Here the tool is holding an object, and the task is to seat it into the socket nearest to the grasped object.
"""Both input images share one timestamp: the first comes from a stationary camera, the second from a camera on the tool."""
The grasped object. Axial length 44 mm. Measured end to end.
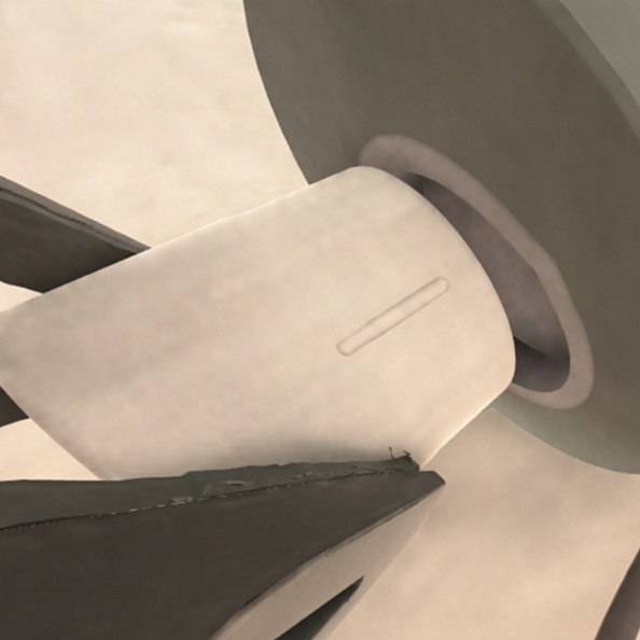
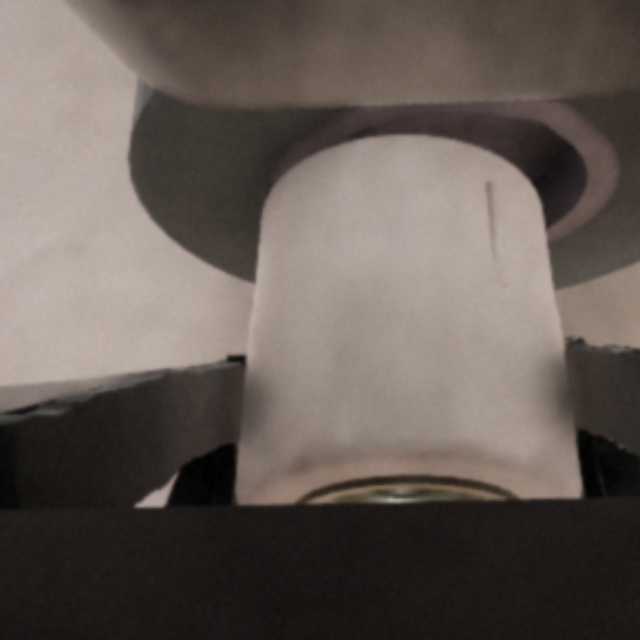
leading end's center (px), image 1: (429, 296)
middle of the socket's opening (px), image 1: (472, 302)
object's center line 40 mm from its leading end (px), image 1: (194, 453)
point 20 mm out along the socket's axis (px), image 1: (385, 378)
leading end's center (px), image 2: (401, 221)
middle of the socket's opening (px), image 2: (441, 195)
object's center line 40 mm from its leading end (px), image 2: (407, 486)
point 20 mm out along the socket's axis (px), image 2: (450, 318)
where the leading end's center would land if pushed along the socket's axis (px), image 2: (400, 197)
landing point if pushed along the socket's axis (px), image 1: (446, 282)

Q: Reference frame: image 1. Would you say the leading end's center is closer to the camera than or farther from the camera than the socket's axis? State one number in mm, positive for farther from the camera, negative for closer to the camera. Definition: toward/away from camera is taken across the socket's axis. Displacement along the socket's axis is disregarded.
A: 3.3

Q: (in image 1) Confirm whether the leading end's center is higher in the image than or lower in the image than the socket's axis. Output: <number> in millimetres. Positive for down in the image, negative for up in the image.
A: -5.3

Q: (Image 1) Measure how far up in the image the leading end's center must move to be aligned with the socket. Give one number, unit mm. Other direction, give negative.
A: -5.3

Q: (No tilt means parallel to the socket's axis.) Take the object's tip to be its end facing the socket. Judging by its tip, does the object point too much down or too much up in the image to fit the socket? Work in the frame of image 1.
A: down

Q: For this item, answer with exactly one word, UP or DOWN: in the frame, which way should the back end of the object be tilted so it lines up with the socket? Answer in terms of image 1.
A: DOWN

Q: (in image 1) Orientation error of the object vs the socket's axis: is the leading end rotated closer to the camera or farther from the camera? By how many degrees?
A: farther, 6 degrees
